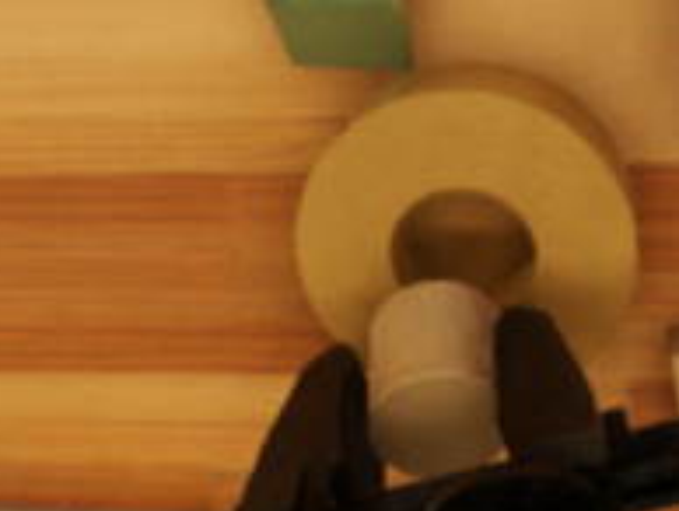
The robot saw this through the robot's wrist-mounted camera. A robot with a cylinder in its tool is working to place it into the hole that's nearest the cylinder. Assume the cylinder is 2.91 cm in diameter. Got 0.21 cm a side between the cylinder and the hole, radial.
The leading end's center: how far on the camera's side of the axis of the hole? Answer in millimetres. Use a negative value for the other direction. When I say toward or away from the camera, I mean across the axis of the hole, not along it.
-14.9

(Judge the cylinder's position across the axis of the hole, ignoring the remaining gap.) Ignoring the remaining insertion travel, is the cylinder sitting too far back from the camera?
Yes.

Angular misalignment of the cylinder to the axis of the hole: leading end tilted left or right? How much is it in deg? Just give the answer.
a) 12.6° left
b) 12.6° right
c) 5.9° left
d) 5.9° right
a

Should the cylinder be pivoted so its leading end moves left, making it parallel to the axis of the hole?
No

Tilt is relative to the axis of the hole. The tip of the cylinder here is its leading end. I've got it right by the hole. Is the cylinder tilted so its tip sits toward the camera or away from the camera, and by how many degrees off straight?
Tip toward the camera, 8.2°

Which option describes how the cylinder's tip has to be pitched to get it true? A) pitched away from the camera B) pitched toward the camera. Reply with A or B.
A

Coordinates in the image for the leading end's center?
(437, 330)

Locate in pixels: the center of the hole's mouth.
(462, 257)

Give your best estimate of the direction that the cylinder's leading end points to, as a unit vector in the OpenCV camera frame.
[-0.06, -0.52, 0.85]

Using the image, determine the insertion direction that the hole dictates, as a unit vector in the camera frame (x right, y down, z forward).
[0.12, -0.34, 0.93]

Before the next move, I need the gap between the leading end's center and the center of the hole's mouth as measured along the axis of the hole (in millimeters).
8.4 mm

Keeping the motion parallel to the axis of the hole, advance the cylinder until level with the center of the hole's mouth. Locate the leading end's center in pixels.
(443, 312)

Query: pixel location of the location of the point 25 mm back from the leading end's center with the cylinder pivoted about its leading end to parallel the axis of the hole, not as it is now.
(418, 394)
